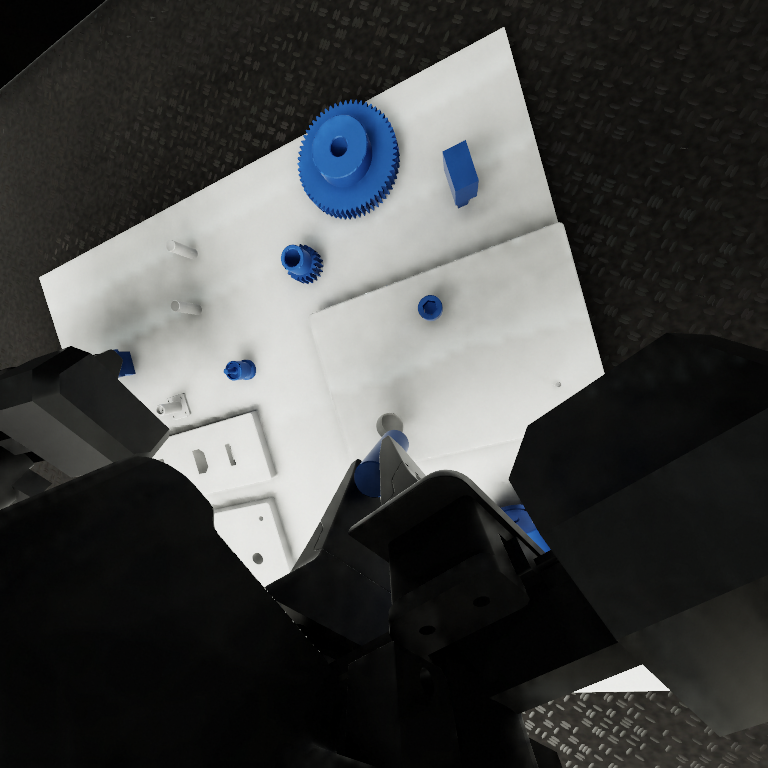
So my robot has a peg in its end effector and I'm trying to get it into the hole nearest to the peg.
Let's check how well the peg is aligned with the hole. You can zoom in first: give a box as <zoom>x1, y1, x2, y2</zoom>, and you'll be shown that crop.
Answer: <zoom>330, 370, 440, 480</zoom>
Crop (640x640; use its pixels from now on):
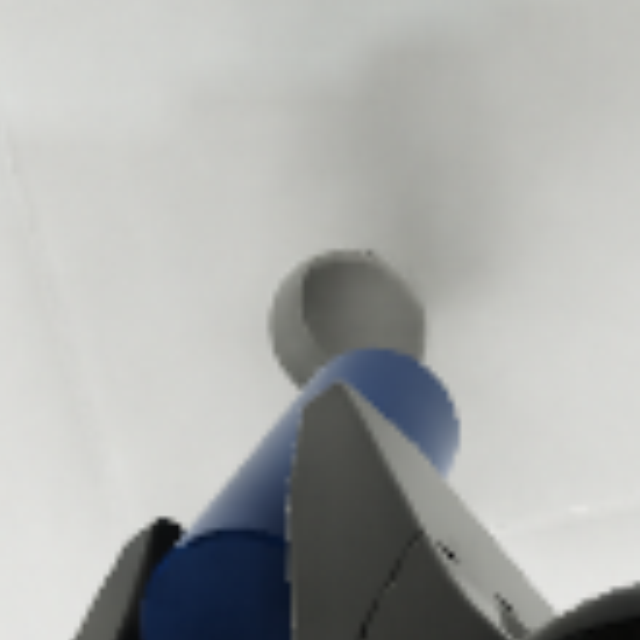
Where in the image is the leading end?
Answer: x=379, y=426
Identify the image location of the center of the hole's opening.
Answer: x=347, y=329
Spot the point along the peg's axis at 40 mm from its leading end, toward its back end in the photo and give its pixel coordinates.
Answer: x=276, y=588
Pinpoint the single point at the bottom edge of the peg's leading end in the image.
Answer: x=379, y=506
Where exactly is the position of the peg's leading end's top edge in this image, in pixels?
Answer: x=379, y=346
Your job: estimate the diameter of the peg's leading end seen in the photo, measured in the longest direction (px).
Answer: 166 px
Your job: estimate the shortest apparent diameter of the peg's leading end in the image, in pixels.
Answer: 154 px
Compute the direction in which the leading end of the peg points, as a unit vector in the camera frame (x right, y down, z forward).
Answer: [0.23, -0.12, 0.97]
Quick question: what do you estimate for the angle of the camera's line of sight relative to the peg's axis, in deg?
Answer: 21 degrees
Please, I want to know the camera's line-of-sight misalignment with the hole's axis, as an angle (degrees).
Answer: 18 degrees
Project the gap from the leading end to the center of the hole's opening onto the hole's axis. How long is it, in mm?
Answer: 13.8 mm
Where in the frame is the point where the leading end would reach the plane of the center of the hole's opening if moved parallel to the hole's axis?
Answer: x=405, y=389
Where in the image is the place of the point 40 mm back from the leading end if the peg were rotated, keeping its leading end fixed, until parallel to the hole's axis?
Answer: x=274, y=574
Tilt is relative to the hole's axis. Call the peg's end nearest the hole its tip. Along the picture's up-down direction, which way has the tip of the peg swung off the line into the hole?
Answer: Upward
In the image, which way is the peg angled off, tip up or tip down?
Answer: Tip up
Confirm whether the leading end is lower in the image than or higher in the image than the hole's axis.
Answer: lower
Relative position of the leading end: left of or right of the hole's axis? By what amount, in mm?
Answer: right, 6.2 mm
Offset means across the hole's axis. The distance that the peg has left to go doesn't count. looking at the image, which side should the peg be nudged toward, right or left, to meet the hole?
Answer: left
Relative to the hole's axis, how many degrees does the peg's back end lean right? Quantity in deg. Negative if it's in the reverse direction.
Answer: 0
